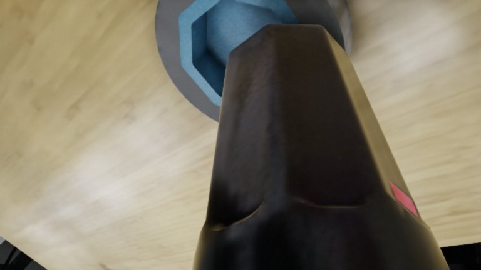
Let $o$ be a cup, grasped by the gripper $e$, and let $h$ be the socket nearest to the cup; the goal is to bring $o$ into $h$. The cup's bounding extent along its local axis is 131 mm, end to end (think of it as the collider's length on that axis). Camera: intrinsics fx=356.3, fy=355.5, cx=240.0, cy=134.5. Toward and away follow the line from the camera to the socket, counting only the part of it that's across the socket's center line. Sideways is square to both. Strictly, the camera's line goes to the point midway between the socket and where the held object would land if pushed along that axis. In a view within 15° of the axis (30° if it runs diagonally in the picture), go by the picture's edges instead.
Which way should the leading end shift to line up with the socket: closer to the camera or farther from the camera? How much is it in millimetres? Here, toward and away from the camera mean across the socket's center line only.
Farther, 13 mm
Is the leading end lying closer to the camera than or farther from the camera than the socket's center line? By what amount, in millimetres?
Closer, 13 mm
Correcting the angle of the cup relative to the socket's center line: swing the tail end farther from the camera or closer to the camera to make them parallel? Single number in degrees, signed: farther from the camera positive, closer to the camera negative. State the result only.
-2
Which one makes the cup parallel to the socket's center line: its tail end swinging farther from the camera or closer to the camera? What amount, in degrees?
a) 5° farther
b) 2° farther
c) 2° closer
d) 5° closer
c
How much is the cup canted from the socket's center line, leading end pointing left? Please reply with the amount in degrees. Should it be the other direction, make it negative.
24
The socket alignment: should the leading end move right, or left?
Left
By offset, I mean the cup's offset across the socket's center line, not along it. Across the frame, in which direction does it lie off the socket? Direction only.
right
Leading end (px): (285, 71)
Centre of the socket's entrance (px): (242, 58)
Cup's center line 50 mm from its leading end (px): (298, 170)
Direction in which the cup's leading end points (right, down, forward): [-0.02, -0.80, 0.60]
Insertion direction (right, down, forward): [0.35, -0.63, 0.70]
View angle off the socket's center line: 35°
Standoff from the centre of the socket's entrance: 11 mm
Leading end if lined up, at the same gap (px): (234, 69)
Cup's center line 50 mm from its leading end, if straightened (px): (246, 146)
